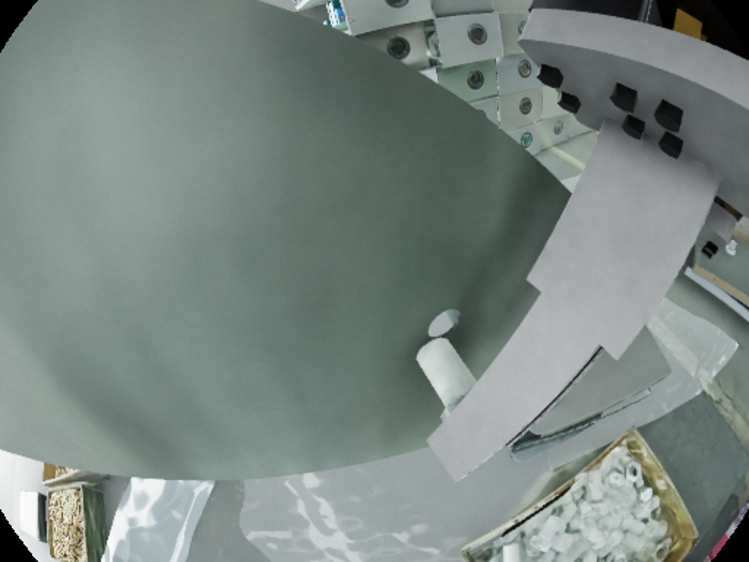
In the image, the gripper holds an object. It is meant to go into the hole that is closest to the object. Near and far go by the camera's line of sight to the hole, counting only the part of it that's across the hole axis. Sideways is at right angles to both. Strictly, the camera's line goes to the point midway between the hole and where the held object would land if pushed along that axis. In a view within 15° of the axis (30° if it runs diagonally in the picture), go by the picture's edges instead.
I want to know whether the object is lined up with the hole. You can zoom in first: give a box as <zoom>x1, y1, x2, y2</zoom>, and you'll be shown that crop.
<zoom>340, 270, 490, 420</zoom>
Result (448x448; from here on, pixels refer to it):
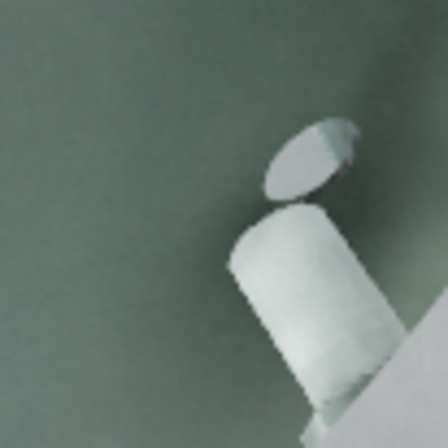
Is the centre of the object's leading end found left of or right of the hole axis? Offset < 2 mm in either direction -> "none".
left
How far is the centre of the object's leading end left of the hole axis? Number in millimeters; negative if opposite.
7.5
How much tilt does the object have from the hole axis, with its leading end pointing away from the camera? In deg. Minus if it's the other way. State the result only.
-8
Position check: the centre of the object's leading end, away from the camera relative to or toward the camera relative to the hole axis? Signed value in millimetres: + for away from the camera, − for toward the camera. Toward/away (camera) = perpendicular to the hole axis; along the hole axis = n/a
3.0
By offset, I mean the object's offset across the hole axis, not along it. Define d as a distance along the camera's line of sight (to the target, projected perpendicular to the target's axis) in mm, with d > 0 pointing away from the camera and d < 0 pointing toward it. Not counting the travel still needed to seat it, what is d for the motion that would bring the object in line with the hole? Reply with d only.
-3.0
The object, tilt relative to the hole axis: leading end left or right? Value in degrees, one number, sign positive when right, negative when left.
3
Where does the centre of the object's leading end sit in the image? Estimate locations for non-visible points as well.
[273, 235]
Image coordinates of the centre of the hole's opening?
[312, 163]
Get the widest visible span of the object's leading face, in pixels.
109
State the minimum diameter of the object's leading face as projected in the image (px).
41
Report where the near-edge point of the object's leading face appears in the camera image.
[258, 219]
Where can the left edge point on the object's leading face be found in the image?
[228, 266]
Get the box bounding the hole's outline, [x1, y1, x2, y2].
[263, 118, 359, 205]
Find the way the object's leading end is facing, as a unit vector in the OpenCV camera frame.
[-0.41, -0.66, 0.63]
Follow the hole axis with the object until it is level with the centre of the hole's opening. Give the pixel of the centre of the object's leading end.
[263, 222]
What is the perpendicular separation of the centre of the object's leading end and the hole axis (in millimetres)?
8.1
